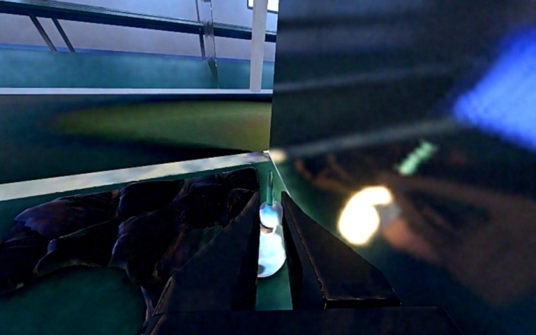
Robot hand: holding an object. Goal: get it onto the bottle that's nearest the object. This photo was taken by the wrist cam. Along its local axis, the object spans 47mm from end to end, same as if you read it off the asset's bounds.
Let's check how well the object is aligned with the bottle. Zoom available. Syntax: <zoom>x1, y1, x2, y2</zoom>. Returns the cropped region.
<zoom>210, 160, 310, 260</zoom>
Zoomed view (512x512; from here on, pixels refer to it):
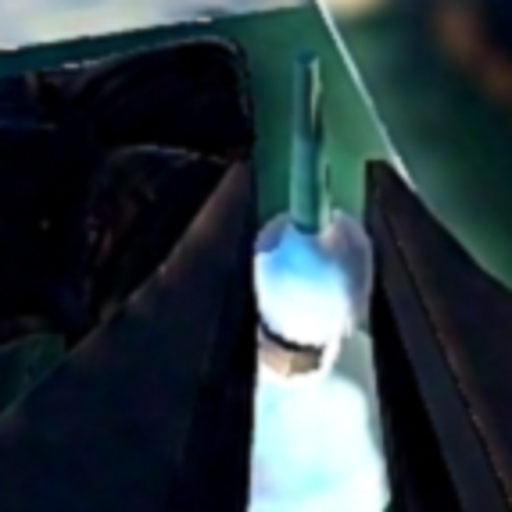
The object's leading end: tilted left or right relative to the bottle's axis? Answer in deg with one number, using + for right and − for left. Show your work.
Leading end at (314, 292)
30 mm back along its center line: (308, 158)
If it were straight, that would be at (348, 156)
The difference has a component of 37.8 px left
At about 8.79 px/mm, that's 37.8 / 8.79 = 4.3 mm
Its back end leans asin(4.3 / 30) = 8° that way, so its leading end points right
=> 8
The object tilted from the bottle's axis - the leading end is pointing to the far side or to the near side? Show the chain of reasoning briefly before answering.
Leading end at (314, 292)
30 mm back along its center line: (308, 158)
If it were straight, that would be at (348, 156)
The difference has a component of 10.1 px to the near side
At about 6.74 px/mm, that's 10.1 / 6.74 = 1.5 mm
Its back end leans asin(1.5 / 30) = 3° that way, so its leading end points to the far side
=> Far side
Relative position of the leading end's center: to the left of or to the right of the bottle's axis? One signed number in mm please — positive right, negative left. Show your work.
Leading end at (314, 292), bottle at (296, 311)
Gap along the axis ≈ 5.6 mm
Pushed straight on, it lands at (309, 312)
Its miss has a component of 11.9 px right
Scale that way ≈ 7.01 px/mm
Offset = 11.9 / 7.01 = 1.7 mm
=> 1.7
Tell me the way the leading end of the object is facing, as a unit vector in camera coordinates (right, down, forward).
[0.03, 0.72, 0.69]
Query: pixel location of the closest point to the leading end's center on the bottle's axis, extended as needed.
(301, 291)
